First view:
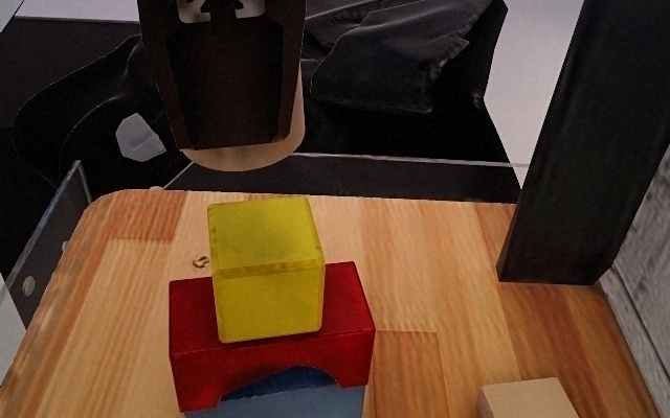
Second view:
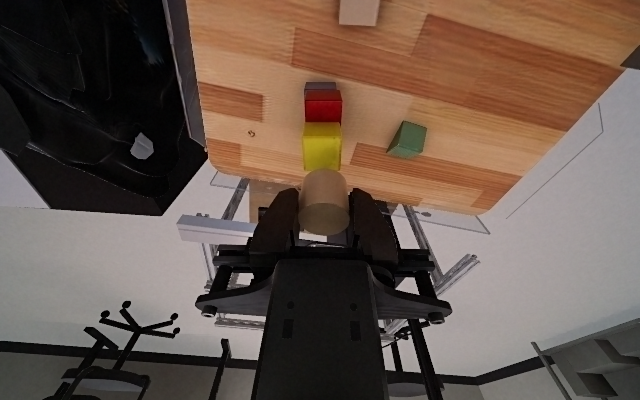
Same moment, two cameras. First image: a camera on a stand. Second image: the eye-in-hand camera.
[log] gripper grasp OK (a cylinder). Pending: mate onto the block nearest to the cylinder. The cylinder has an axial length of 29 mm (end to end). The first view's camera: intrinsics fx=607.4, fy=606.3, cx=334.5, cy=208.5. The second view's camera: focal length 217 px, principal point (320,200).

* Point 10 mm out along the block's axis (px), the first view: (262,201)
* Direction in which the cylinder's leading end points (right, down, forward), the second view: [0.03, -0.71, 0.71]
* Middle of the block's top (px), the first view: (263,229)
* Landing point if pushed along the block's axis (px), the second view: (324,160)
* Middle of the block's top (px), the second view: (321,155)
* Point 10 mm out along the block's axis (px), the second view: (321,162)
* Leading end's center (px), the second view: (324,186)
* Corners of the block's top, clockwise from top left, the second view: (301,137), (341,137), (340,171), (303,172)
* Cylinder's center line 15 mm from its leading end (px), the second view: (324,202)
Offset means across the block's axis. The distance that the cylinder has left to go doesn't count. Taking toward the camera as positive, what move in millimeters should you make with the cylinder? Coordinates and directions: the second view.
4.0 mm
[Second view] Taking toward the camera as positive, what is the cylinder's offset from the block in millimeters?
-4.0 mm
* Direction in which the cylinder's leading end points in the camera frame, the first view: [0.03, 0.76, 0.65]
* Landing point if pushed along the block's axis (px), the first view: (249,236)
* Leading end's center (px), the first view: (243,135)
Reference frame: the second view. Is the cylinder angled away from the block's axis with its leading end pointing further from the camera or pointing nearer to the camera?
Nearer
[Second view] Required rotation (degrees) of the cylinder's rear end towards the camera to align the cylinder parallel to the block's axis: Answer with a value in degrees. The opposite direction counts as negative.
+4
